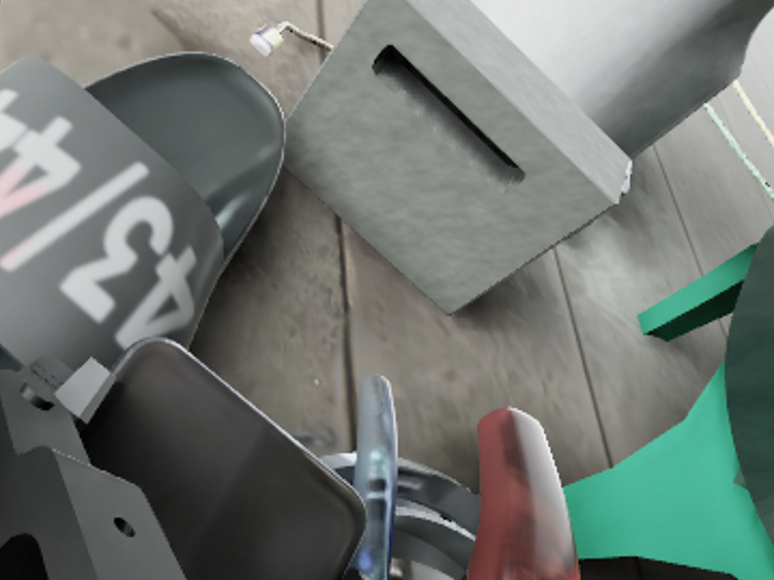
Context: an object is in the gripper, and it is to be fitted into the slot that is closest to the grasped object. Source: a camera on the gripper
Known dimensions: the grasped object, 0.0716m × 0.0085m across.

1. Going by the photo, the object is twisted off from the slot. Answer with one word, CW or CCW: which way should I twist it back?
CCW
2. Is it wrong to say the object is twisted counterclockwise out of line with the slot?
Yes
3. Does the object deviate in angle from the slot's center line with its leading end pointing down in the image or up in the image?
Up
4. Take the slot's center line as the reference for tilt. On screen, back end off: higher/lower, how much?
Lower, 10°
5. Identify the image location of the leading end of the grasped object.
(265,420)
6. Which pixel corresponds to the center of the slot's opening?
(448,122)
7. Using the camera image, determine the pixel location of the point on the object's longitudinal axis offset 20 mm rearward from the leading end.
(222,488)
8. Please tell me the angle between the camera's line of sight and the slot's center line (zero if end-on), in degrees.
25
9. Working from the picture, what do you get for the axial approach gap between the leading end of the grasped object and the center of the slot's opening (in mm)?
169
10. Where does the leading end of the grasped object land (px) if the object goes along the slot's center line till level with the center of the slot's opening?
(455,124)
